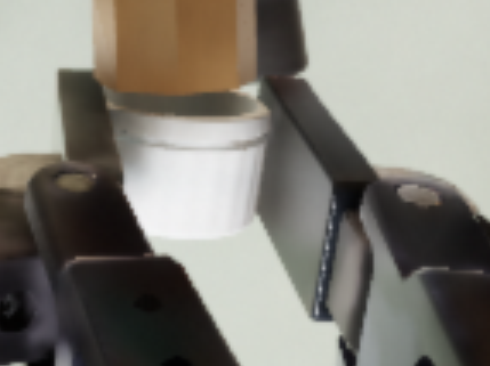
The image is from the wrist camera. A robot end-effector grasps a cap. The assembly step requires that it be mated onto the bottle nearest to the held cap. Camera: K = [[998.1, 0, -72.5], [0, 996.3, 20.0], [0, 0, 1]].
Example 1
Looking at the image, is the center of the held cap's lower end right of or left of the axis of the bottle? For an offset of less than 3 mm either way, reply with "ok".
ok
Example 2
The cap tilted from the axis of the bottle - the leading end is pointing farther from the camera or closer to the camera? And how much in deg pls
Closer, 1.3°
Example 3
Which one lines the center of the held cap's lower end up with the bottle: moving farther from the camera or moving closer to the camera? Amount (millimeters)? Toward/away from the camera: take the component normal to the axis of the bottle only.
Can't tell exactly from this view: somewhere between 16.0 mm closer and 2.0 mm closer. I'd look again from closer, or from another side.
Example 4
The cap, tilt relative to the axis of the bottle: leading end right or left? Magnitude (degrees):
Right, 5.6°
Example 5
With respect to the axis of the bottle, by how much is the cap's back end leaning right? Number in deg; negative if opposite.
-5.6
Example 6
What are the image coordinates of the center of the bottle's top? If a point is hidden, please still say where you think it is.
(174, 80)
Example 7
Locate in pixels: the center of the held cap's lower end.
(175, 97)
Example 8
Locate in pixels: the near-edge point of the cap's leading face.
(176, 119)
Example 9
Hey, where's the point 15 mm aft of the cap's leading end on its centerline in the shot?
(169, 186)
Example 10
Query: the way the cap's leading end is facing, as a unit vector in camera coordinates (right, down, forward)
[0.04, -0.99, -0.15]
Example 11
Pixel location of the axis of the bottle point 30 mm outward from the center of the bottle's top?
(179, 264)
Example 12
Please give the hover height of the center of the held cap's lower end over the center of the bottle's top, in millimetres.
3.8 mm
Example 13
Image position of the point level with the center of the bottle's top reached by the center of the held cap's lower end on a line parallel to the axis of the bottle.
(175, 74)
